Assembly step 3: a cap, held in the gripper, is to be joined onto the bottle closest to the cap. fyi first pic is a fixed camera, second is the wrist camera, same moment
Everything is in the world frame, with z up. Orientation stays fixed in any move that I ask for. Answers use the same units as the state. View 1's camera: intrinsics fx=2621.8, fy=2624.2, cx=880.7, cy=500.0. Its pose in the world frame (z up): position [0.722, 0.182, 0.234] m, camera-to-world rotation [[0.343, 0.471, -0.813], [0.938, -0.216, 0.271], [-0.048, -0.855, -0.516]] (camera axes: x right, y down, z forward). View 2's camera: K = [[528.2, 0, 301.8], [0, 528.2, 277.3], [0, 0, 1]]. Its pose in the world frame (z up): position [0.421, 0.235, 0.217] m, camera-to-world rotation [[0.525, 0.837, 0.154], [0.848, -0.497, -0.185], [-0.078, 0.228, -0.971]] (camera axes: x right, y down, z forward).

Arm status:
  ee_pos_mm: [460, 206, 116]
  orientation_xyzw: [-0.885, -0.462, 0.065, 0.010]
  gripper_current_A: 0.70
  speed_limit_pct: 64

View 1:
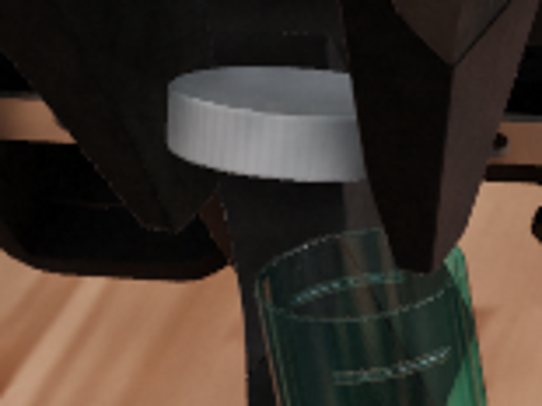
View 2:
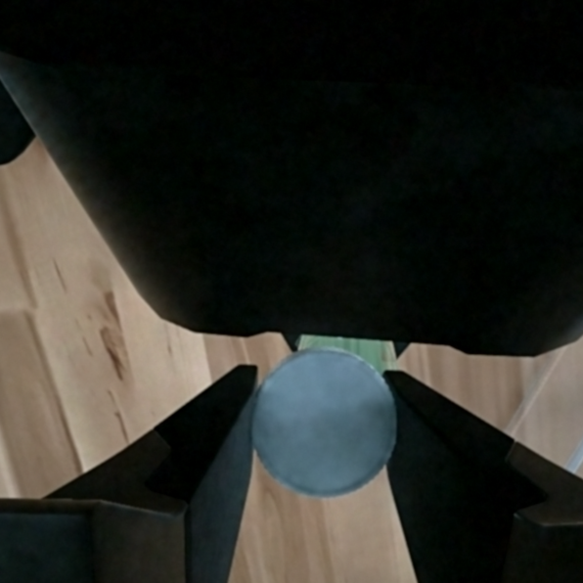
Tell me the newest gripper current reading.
0.70 A
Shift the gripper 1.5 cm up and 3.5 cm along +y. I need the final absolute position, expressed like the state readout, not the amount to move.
[460, 241, 131]
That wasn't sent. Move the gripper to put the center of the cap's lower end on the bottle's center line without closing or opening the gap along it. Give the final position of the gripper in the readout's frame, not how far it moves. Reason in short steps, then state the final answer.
Now at [460, 206, 116]
Move by [1, 4, 0]
x: 460 + 1 = 461
y: 206 + 4 = 210
z: 116 + 0 = 116
=> [461, 210, 116]
